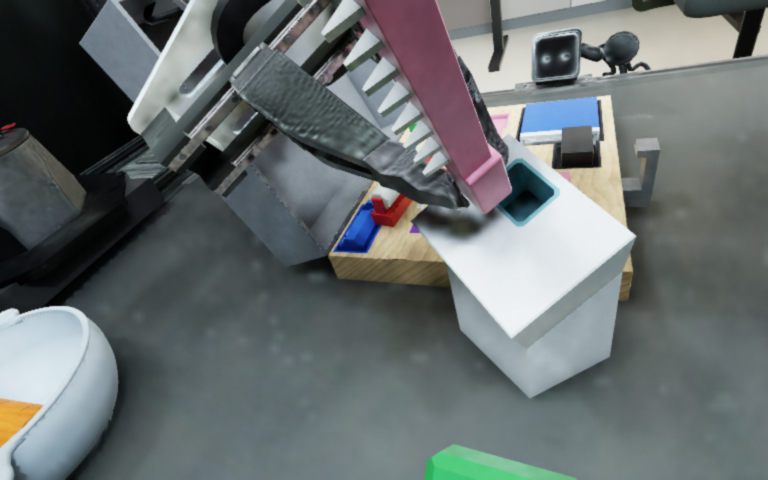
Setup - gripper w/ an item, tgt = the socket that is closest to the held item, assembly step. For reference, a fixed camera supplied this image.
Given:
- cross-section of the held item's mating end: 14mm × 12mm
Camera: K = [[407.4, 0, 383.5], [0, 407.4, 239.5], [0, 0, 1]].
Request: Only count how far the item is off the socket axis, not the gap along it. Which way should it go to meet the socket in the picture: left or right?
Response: Right
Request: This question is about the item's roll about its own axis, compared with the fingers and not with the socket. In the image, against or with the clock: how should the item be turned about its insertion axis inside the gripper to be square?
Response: against the clock
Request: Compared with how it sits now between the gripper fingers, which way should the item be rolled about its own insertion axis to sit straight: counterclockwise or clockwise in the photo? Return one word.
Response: counterclockwise
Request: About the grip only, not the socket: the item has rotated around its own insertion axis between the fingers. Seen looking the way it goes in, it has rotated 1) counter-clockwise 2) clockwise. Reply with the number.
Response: 2
